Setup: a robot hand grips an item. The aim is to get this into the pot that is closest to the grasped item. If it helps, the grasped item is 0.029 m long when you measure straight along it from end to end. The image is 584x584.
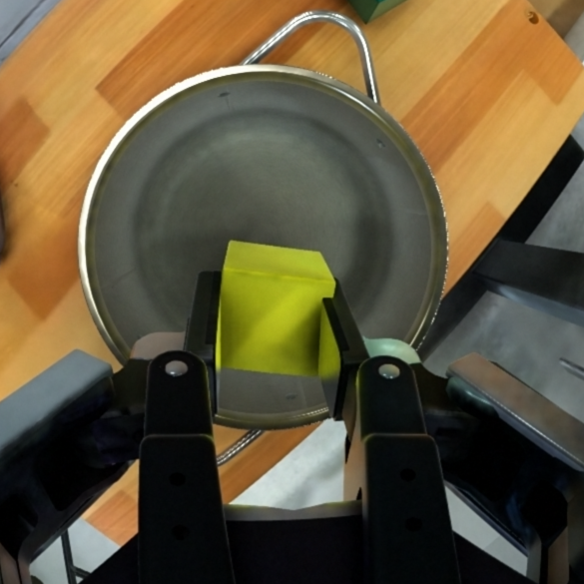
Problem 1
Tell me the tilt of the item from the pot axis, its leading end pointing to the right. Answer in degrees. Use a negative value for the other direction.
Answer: -1
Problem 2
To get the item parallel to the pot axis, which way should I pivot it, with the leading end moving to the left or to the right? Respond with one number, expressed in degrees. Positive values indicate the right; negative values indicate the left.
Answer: 1
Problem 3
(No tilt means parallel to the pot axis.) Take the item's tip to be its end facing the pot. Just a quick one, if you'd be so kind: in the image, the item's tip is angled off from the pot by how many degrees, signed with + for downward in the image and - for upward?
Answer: -8°
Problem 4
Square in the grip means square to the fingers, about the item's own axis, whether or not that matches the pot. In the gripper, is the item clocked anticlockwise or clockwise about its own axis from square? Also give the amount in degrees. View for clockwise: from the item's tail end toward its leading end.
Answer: clockwise, 6°
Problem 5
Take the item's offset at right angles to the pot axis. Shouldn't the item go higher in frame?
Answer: Yes
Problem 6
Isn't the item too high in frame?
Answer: No
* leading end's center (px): [269, 288]
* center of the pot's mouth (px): [262, 256]
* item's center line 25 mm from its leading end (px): [272, 320]
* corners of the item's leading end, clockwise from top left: [229, 239], [320, 251], [306, 333], [219, 323]
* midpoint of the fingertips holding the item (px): [267, 304]
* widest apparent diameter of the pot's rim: 359 px
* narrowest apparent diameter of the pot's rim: 353 px
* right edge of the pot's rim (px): [442, 252]
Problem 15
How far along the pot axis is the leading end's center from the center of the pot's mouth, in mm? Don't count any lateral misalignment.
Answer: Hard to tell from nearly end-on: probably 0 to 13 mm. A look from the side would settle it.
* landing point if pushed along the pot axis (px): [269, 285]
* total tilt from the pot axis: 8°
